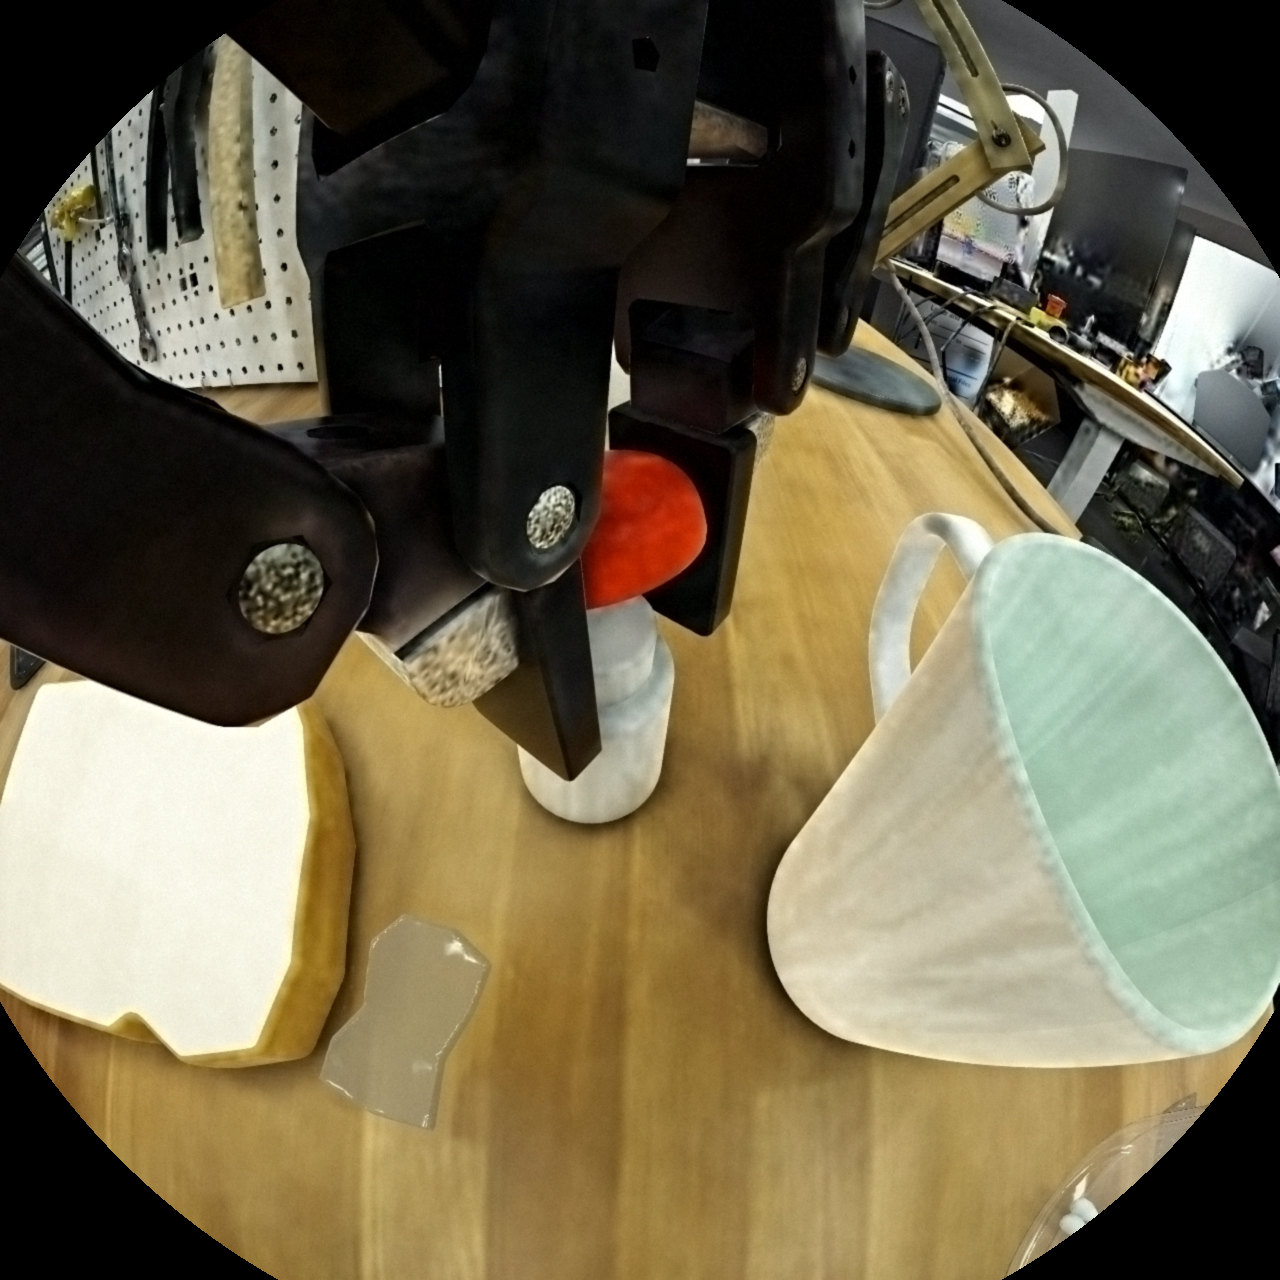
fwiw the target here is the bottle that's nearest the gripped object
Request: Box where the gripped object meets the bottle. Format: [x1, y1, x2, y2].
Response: [360, 390, 710, 740]
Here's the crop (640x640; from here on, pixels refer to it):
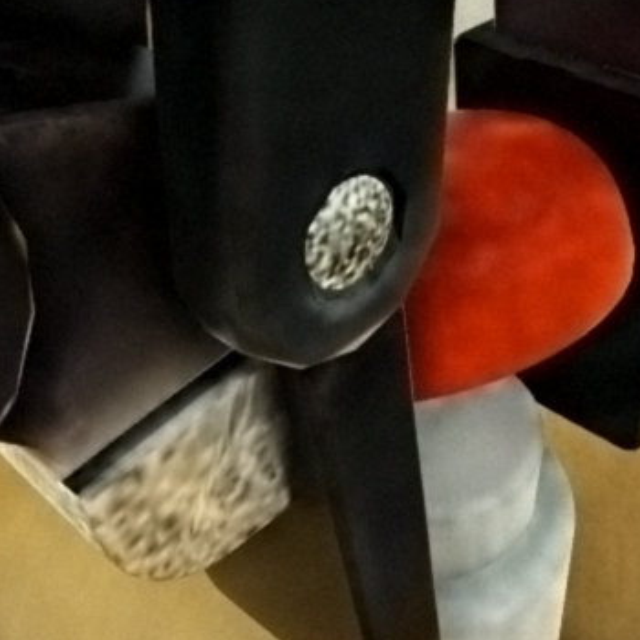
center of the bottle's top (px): (423, 420)

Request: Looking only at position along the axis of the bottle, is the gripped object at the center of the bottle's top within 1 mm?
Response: no
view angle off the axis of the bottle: 42 degrees
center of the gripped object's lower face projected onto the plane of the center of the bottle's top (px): (433, 442)
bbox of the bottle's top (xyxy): [301, 337, 545, 519]

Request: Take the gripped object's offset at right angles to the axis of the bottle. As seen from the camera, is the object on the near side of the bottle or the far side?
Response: near

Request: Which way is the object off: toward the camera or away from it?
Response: Toward the camera, 2.6 mm.

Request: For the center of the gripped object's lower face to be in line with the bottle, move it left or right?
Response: left

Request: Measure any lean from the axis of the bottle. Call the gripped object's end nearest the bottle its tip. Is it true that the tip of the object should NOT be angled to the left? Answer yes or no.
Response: no

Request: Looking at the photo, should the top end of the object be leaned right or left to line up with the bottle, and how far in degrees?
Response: Right, 16°
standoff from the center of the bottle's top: 17.2 mm
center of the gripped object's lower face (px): (438, 292)
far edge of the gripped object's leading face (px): (449, 213)

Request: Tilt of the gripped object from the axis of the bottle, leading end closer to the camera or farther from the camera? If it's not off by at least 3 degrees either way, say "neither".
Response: closer

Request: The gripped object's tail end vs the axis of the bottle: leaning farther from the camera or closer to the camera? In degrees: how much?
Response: 12 degrees farther
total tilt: 20 degrees
